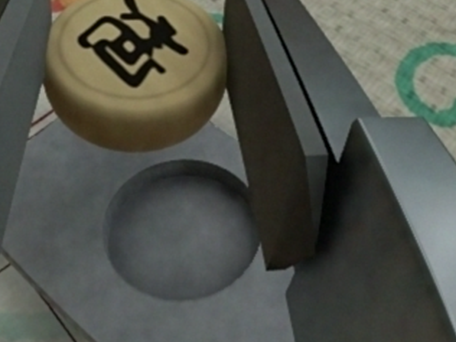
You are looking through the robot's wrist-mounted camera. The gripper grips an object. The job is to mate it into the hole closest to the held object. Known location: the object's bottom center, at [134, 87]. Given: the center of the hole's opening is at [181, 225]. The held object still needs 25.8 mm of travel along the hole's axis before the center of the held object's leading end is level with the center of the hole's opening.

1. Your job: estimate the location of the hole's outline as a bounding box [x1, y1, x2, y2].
[102, 159, 262, 300]
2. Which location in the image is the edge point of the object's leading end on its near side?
[145, 158]
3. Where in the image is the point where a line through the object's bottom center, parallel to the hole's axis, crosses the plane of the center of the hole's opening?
[151, 172]
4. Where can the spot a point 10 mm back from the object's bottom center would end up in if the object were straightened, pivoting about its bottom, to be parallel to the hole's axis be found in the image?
[125, 43]
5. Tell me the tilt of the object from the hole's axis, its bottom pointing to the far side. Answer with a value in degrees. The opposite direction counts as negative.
2
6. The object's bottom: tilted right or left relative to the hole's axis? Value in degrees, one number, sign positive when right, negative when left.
-8
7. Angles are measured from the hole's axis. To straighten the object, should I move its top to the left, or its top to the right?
Top to the left
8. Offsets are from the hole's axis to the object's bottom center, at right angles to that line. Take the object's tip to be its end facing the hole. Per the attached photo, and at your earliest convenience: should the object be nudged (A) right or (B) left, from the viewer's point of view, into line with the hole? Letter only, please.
A
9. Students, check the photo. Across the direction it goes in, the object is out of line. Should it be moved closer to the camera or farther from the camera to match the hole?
Closer
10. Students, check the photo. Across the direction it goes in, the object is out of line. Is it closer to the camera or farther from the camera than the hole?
Farther
